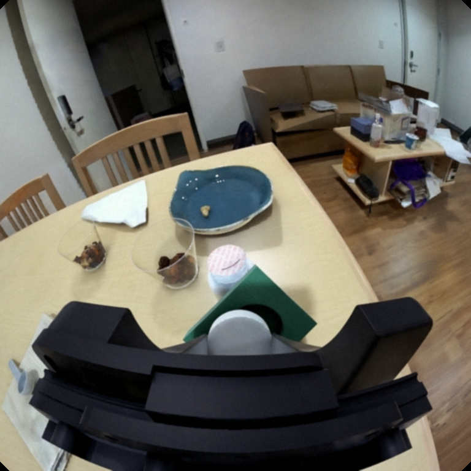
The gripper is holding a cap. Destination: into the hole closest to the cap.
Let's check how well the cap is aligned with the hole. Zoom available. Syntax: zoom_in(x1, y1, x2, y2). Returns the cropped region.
zoom_in(120, 240, 300, 420)
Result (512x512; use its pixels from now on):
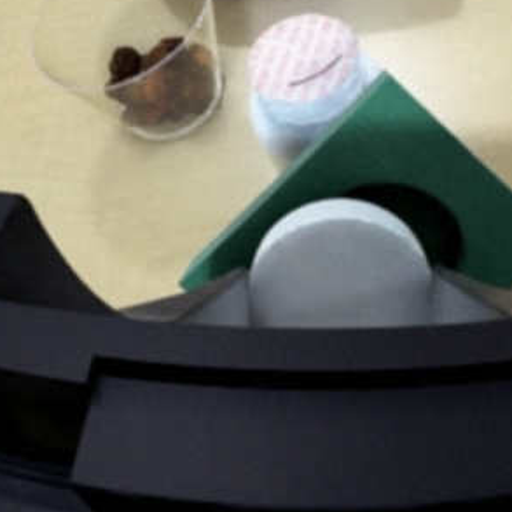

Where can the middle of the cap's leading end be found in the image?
(339, 281)

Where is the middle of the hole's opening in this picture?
(382, 262)

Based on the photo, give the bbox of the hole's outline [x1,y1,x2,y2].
[296, 182, 467, 335]

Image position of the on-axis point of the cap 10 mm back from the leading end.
(340, 295)

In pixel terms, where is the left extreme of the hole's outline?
(296, 268)

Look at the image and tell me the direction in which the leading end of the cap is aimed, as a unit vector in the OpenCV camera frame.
[0.00, 0.09, 1.00]

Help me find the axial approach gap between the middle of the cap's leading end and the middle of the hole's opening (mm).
11.3

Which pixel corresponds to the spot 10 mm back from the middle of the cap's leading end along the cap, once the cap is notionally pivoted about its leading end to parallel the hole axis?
(339, 297)

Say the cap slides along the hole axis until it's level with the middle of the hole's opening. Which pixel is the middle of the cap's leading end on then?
(340, 264)

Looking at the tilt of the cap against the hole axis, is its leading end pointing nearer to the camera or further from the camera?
Further

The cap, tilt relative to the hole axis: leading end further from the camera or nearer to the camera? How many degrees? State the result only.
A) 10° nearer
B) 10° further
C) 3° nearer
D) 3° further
D

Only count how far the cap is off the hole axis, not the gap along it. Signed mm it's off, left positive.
11.4 mm

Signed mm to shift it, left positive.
-11.4 mm
